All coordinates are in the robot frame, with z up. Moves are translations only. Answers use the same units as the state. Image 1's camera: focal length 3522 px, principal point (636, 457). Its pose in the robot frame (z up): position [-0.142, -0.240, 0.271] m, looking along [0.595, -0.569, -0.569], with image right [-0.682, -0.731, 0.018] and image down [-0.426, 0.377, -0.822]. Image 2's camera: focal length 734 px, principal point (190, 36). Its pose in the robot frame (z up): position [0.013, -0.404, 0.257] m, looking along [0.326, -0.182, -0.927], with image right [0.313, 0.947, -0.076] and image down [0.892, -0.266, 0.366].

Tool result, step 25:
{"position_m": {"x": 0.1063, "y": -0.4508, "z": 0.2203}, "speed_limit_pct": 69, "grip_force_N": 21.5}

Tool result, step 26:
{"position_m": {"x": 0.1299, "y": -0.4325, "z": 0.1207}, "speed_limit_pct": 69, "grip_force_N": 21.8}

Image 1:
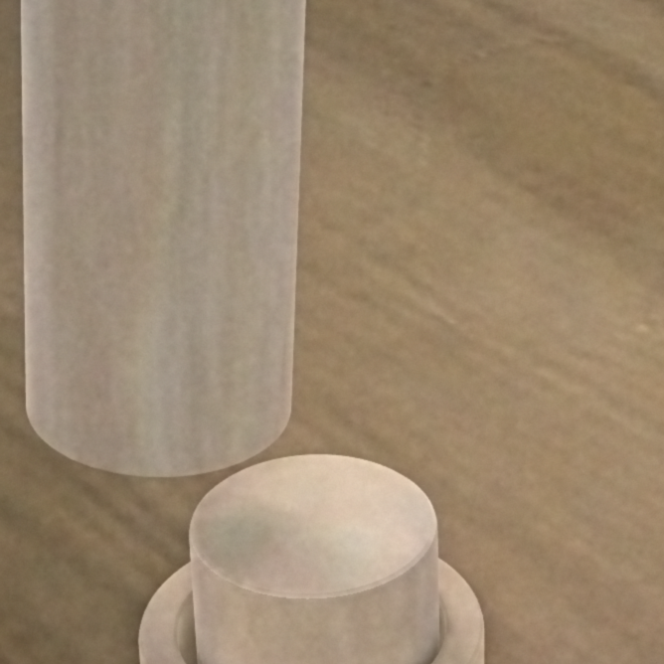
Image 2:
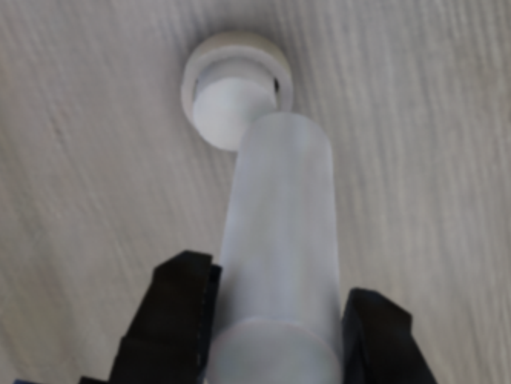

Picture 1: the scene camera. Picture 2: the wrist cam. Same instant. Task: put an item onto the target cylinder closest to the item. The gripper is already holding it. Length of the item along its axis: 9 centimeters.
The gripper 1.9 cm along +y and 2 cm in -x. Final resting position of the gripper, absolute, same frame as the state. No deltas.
{"x": 0.1099, "y": -0.4135, "z": 0.1207}

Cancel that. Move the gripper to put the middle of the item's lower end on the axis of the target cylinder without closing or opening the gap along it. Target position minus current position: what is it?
{"x": -0.0082, "y": -0.0147, "z": 0.0000}

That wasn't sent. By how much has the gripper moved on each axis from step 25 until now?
{"x": 0.0236, "y": 0.0183, "z": -0.0996}
